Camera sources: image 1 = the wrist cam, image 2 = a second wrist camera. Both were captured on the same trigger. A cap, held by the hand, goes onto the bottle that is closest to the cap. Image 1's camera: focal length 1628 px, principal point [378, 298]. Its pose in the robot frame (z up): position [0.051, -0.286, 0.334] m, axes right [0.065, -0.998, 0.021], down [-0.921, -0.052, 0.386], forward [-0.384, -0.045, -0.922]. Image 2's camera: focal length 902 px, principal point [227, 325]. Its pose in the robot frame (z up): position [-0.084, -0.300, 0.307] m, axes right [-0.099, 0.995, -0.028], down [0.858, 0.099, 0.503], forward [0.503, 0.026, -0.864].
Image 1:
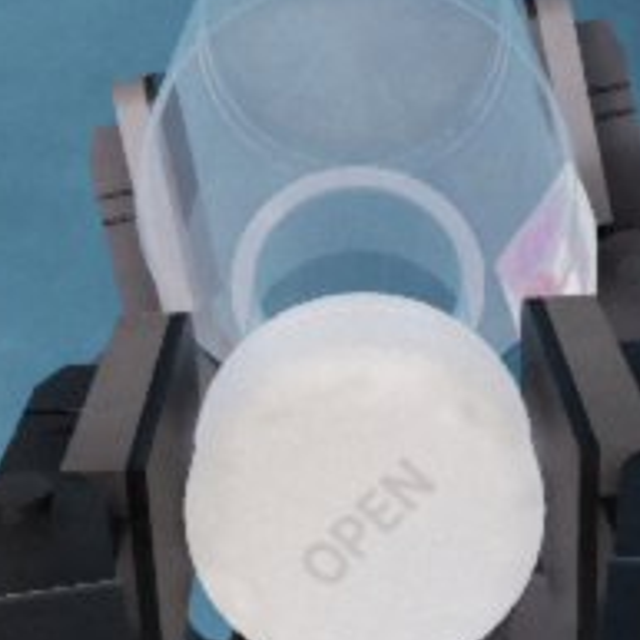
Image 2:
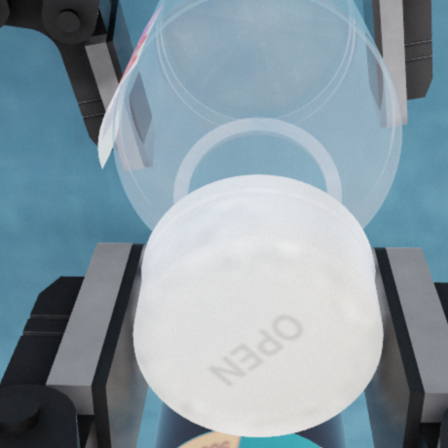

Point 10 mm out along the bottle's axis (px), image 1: [360, 326]
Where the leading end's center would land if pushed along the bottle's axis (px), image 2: [257, 187]
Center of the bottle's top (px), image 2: [256, 202]
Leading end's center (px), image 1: [363, 453]
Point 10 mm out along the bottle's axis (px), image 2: [256, 225]
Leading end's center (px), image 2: [257, 277]
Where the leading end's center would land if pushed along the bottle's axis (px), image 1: [359, 314]
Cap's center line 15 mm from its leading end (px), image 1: [364, 514]
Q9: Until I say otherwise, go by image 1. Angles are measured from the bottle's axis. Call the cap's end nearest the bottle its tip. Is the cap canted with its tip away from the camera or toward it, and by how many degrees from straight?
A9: Tip away from the camera, 6.6°
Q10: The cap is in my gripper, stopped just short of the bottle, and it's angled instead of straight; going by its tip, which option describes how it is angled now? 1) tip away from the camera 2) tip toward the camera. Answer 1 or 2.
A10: 1
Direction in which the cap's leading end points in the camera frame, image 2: [0.03, -0.60, 0.80]
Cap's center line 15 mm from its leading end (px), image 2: [257, 341]
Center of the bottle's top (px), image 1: [359, 292]
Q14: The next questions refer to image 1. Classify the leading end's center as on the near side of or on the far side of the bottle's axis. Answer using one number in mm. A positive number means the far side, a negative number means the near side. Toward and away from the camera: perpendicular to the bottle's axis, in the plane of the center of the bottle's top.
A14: 2.8
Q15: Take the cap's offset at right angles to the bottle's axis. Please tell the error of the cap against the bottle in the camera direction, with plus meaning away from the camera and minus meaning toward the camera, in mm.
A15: +2.8 mm
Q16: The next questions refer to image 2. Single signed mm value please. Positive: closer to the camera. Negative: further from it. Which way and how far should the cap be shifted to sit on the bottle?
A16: -2.8
